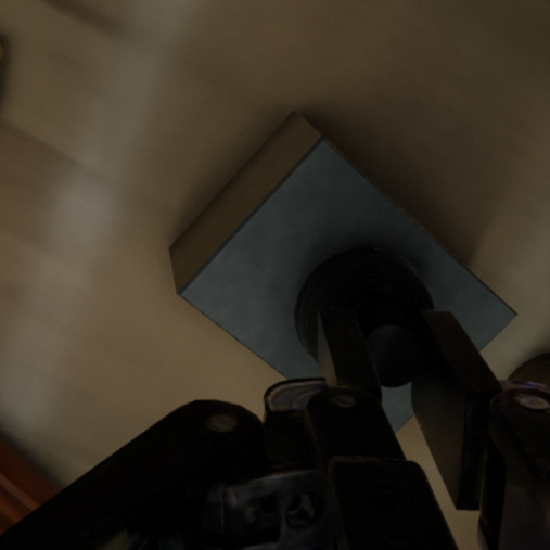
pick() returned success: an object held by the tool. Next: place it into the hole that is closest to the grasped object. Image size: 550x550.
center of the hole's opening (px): (361, 311)
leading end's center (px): (362, 313)
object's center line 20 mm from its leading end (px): (378, 336)
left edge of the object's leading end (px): (295, 314)
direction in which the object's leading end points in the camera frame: [0.03, -0.13, 0.99]
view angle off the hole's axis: 30.0°
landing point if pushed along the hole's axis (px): (357, 306)
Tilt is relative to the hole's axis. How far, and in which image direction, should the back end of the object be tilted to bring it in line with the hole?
7.4° to the right
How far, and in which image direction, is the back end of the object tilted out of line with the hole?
7.4° to the left
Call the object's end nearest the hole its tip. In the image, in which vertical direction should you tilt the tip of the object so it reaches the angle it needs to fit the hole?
Up
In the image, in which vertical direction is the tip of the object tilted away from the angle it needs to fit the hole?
Down
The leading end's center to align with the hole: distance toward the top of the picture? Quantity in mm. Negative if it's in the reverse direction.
-1.3
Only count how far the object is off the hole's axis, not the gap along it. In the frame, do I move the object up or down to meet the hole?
down
